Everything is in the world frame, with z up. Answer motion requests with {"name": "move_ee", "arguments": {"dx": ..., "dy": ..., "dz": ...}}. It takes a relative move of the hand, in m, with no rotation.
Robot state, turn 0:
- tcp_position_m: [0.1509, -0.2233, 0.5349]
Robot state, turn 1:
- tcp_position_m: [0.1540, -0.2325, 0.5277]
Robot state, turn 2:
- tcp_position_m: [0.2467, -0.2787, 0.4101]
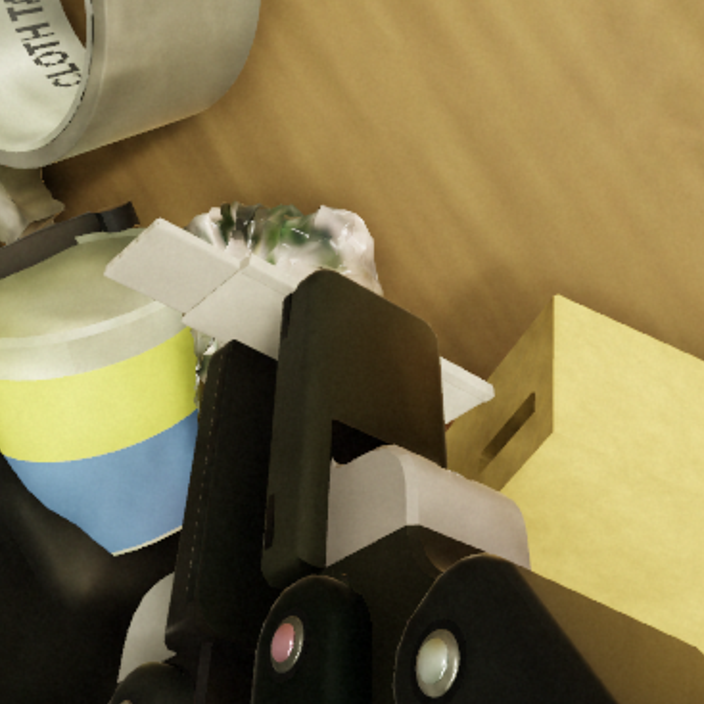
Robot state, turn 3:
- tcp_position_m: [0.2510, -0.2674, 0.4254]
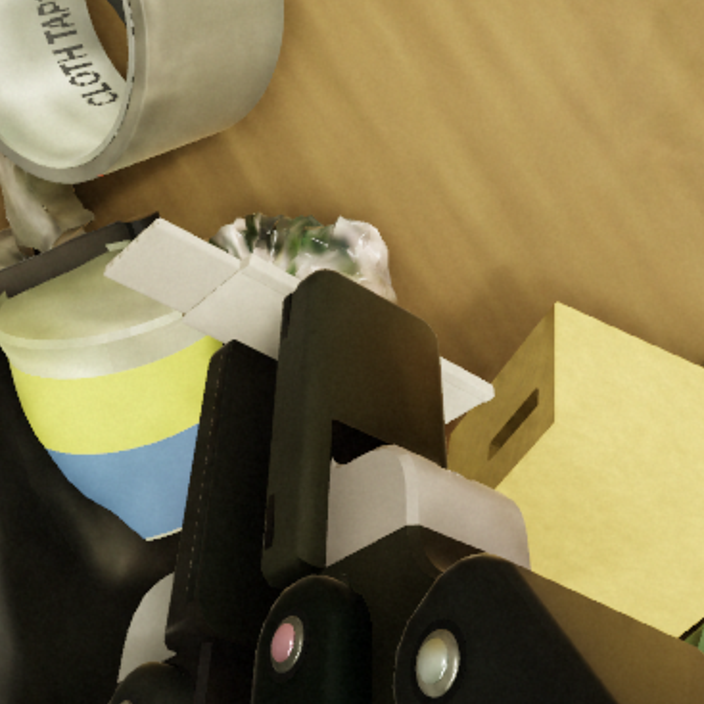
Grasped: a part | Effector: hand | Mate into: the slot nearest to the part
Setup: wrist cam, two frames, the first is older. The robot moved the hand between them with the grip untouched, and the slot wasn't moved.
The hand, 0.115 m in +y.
{"name": "move_ee", "arguments": {"dx": 0.0000, "dy": 0.1150, "dz": 0.0000}}
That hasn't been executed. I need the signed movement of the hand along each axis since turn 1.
[0.0970, -0.0349, -0.1023]
